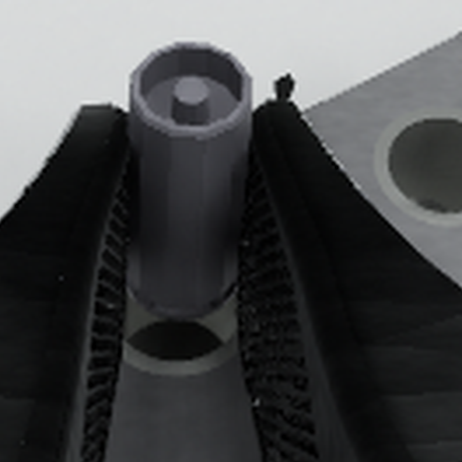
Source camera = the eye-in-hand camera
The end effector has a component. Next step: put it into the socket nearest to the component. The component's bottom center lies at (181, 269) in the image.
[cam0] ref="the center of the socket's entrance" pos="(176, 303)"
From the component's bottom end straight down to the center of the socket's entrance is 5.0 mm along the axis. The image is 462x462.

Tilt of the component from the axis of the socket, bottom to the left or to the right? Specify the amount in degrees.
Left, 1°

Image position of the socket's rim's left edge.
(110, 301)

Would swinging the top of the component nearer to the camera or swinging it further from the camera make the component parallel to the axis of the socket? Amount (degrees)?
Nearer, 2°

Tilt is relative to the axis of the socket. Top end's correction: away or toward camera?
toward

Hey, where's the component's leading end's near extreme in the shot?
(179, 321)

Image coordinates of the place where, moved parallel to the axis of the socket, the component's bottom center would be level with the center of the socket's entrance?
(180, 287)

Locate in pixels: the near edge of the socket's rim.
(174, 361)

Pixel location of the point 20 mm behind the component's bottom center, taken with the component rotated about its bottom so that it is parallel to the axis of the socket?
(183, 183)

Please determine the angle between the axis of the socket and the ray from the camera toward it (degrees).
27°

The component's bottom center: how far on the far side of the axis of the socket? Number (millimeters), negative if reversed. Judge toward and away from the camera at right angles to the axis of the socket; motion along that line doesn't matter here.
2.3

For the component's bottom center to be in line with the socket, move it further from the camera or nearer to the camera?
Nearer
